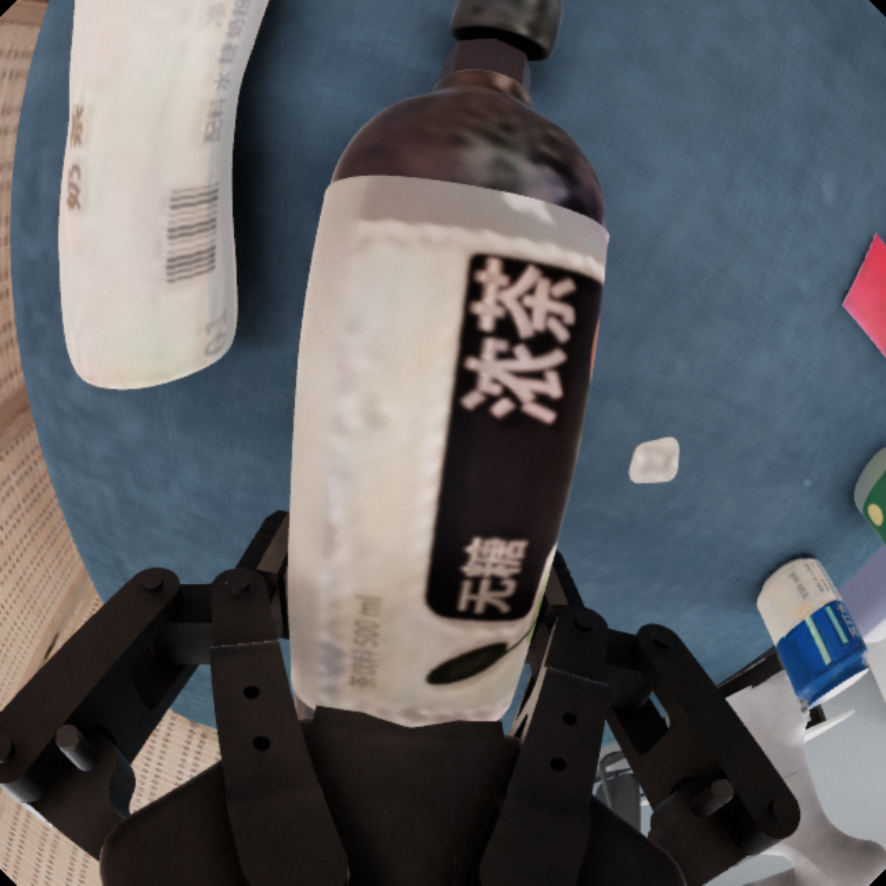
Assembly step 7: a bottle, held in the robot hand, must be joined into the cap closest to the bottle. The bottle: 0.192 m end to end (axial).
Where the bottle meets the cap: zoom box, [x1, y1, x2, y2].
[300, 0, 670, 370]
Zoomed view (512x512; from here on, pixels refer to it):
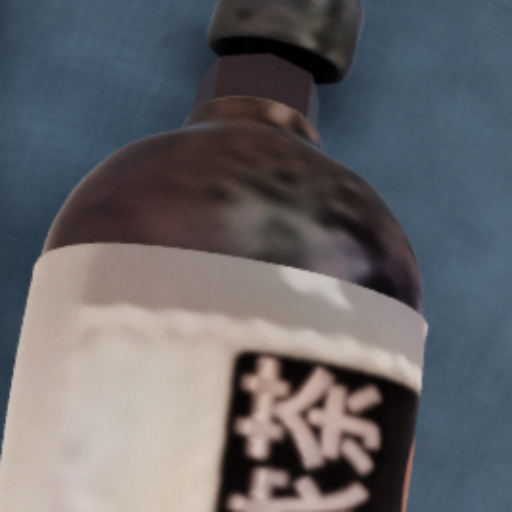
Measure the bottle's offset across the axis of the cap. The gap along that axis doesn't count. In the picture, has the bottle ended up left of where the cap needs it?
Yes
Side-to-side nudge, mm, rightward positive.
1.5 mm
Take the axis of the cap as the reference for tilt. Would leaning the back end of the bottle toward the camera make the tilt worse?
Yes
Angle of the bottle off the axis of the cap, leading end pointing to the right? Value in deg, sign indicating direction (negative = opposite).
-5
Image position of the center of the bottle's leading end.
[259, 88]
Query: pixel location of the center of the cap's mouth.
[276, 60]
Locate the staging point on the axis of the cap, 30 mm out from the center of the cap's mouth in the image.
[239, 191]
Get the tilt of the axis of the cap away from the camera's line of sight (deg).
70°
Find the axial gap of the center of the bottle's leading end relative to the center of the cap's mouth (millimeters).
7.3 mm
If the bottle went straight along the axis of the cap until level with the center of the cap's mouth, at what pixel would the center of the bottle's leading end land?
[268, 58]
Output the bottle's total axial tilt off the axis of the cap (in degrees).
24°
